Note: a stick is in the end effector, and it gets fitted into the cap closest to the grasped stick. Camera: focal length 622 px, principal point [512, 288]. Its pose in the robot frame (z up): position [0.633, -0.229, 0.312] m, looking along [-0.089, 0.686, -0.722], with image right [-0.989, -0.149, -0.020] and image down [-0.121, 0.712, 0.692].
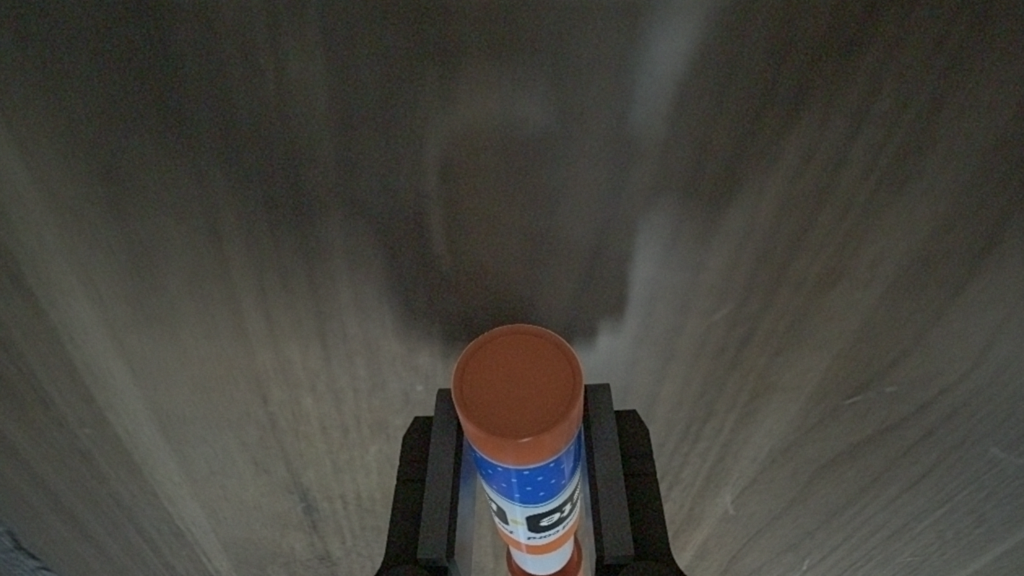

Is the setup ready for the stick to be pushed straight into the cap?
Not yet. Swing the stick's tail end 9.9° away from the camera, pivoting on its leading end. Shift the stick 1.7 mm toward the camera. Then push it straight in.
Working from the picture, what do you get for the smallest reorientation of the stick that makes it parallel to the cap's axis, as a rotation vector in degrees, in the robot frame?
[10, 2, 0]
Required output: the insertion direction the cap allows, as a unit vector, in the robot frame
[-0.23, 0.97, 0.00]
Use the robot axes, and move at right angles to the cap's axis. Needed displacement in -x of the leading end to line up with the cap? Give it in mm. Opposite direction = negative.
+0.6
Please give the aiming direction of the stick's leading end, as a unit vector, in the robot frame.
[-0.22, 0.96, -0.17]
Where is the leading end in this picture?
[541, 540]
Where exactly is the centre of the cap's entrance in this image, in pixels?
[544, 554]
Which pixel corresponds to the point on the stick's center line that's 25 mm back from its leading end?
[537, 517]
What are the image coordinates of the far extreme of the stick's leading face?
[537, 508]
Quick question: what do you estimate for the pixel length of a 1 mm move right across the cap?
3.1
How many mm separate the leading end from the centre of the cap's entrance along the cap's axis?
6.8 mm
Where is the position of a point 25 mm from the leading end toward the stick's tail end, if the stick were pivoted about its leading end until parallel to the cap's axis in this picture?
[536, 502]
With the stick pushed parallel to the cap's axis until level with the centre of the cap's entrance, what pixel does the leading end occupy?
[542, 549]
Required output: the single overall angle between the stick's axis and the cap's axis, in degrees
9.9
